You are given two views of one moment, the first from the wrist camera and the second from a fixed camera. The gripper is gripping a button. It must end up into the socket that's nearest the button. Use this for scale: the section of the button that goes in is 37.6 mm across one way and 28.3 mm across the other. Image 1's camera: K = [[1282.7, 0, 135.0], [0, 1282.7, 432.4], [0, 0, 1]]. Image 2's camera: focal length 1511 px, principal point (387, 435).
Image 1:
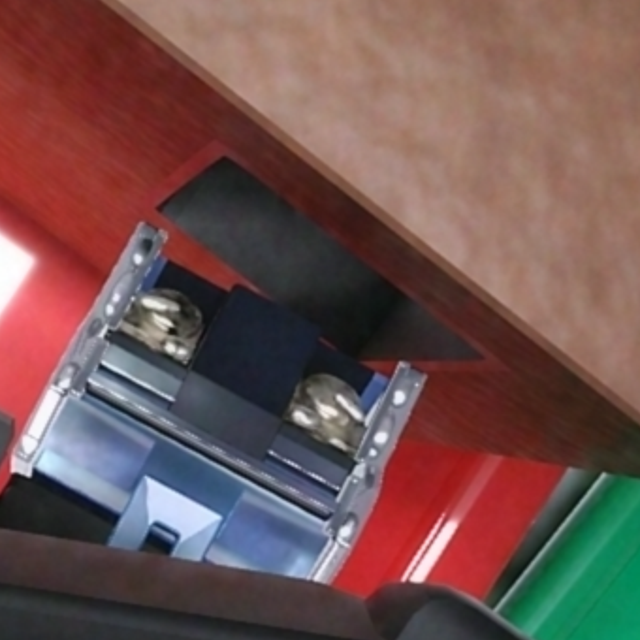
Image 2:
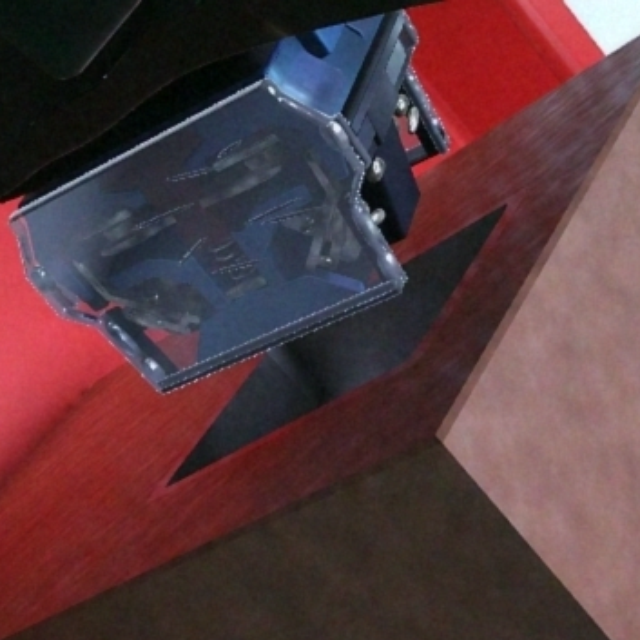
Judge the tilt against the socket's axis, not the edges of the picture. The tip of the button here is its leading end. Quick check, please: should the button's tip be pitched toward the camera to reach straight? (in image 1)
Yes
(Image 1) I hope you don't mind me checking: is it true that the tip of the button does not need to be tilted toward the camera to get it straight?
No
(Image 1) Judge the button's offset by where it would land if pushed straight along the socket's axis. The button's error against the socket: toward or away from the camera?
Toward
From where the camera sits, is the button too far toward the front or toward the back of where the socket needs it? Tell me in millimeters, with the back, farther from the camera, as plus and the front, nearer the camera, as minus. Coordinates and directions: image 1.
-4.1 mm
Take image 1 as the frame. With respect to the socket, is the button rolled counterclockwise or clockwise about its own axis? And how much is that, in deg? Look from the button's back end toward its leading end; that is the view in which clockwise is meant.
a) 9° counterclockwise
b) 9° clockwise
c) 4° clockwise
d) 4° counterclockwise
a
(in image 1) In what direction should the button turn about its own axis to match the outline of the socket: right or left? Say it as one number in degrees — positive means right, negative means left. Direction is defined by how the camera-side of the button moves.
9
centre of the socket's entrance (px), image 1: (299, 274)
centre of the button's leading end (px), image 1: (252, 337)
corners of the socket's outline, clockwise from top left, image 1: (152, 208), (225, 153), (491, 360), (353, 361)
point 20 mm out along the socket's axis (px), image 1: (184, 435)
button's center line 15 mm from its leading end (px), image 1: (182, 471)
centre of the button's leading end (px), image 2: (309, 266)
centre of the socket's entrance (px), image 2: (333, 347)
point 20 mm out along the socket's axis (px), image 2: (210, 203)
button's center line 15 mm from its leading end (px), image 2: (225, 152)
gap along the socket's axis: 8.6 mm
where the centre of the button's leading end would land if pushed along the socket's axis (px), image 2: (362, 328)
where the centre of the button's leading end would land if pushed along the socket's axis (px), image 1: (303, 266)
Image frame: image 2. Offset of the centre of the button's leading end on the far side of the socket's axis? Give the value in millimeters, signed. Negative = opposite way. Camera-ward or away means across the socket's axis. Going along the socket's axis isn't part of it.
-2.0
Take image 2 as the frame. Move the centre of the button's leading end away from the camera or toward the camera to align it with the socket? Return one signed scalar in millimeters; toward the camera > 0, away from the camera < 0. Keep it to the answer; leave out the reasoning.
-2.0
